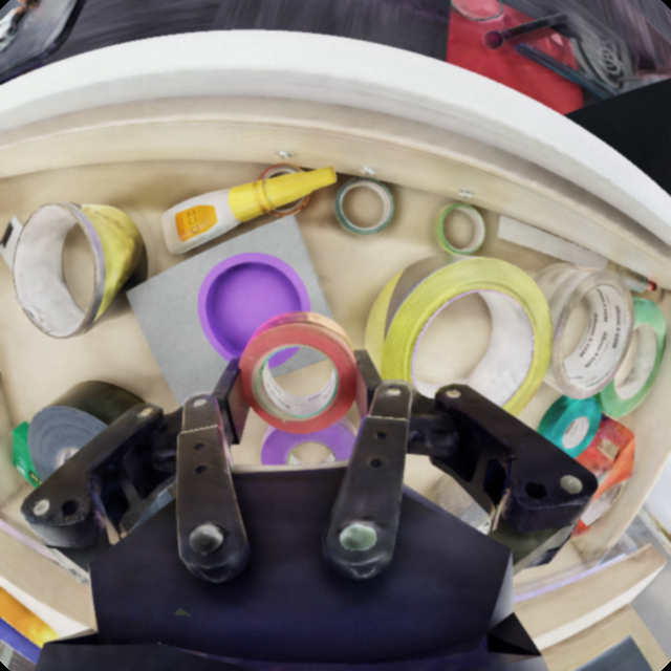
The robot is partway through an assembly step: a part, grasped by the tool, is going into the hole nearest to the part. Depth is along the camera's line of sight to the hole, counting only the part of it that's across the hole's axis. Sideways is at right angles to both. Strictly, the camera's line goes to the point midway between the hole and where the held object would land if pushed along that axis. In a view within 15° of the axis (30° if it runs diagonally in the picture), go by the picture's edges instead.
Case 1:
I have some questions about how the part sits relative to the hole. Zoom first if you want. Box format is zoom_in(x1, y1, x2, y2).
zoom_in(110, 160, 430, 480)
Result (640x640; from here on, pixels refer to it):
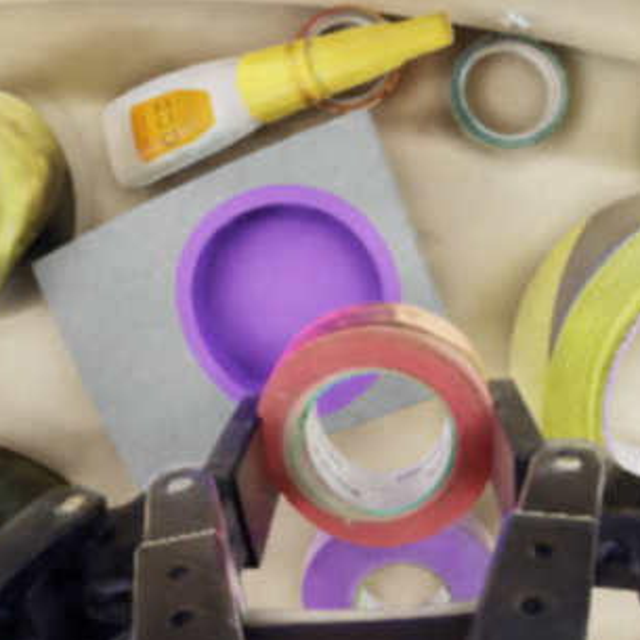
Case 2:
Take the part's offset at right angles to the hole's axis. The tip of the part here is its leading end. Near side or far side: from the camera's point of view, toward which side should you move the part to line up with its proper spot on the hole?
Near side
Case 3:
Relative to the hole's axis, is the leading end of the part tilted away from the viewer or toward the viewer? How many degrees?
toward, 3 deg
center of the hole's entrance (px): [284, 306]
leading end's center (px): [381, 410]
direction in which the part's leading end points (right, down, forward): [-0.08, -0.34, 0.94]
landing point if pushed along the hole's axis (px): [386, 367]
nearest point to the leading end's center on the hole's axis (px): [256, 338]
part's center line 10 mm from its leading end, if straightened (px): [379, 427]
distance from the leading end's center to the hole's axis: 32.8 mm
